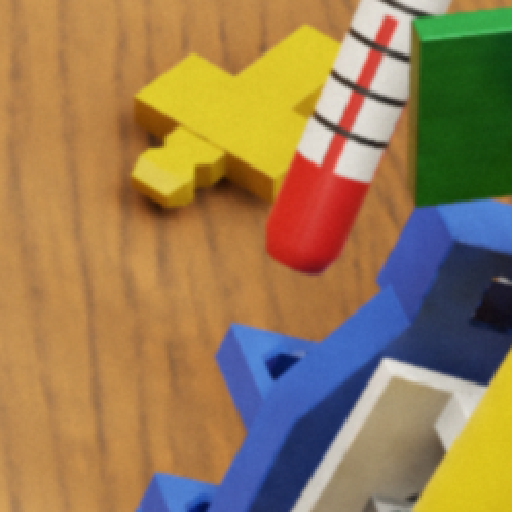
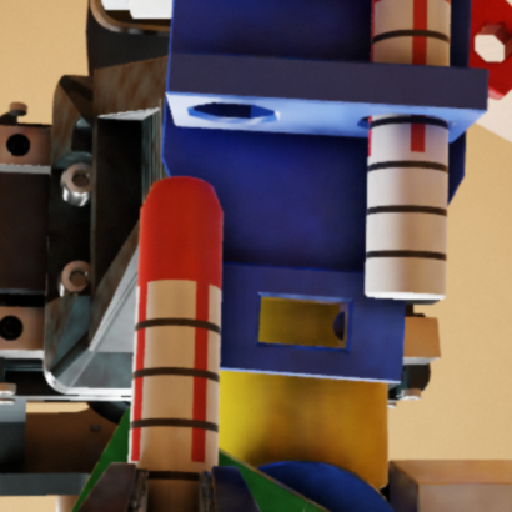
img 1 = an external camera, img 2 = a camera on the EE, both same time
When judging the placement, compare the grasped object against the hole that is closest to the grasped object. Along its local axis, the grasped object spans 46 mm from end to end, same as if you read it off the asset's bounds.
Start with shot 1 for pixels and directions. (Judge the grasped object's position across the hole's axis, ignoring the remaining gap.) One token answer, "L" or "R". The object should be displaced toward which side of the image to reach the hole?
R
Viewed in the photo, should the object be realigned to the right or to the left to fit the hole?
Right
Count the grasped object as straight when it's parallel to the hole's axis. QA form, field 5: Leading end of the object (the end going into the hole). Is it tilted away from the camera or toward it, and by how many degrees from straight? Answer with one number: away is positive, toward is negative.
-13°
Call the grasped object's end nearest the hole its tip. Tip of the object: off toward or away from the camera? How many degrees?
Toward, 13°
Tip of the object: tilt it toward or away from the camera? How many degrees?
Away, 13°
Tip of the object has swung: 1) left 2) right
2
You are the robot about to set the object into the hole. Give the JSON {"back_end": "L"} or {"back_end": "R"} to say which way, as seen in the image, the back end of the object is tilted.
{"back_end": "L"}
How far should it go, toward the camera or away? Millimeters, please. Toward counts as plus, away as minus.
+3 mm
